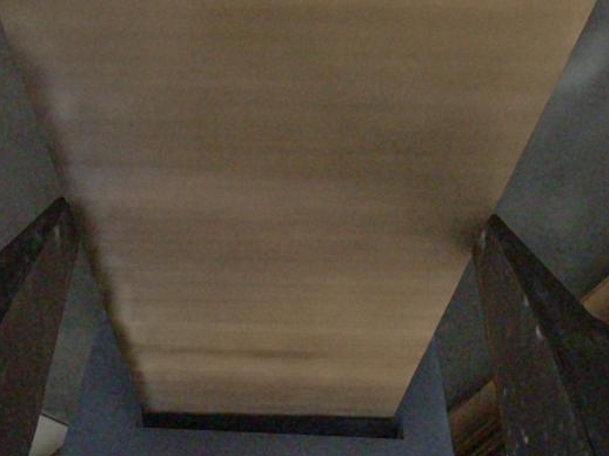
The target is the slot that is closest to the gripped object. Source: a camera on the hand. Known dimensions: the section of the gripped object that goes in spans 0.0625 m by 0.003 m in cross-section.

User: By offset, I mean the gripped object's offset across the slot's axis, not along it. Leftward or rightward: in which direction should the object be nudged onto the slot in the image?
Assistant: Rightward
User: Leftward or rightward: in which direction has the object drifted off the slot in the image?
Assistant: Leftward
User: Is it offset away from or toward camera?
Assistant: Away
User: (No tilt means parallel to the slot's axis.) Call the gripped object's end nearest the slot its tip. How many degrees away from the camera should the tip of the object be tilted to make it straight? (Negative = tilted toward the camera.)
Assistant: -15°
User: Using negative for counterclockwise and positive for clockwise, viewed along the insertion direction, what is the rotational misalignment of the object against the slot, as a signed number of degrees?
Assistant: -2°
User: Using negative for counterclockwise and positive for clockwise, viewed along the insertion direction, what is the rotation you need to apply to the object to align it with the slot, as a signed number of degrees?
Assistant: +2°
